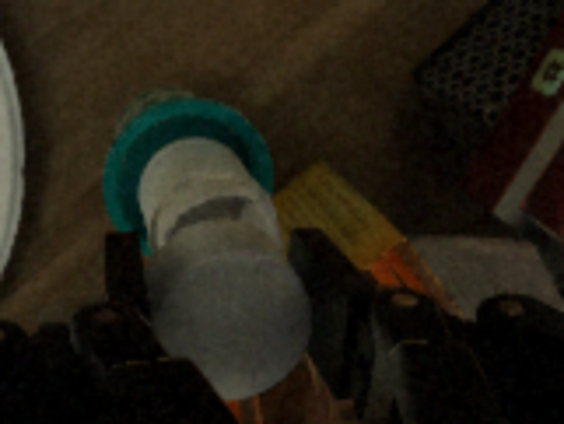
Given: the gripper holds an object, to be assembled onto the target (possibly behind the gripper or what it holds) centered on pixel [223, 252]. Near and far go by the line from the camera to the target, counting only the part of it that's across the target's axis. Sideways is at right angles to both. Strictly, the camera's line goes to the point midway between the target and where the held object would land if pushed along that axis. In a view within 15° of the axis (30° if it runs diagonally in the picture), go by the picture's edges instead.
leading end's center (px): (216, 290)
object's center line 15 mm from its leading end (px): (229, 321)
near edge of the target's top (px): (198, 199)
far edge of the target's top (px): (245, 302)
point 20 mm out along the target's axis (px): (241, 288)
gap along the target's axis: 19.6 mm
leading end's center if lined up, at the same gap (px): (240, 287)
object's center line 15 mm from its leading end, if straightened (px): (230, 322)
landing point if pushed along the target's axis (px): (201, 254)
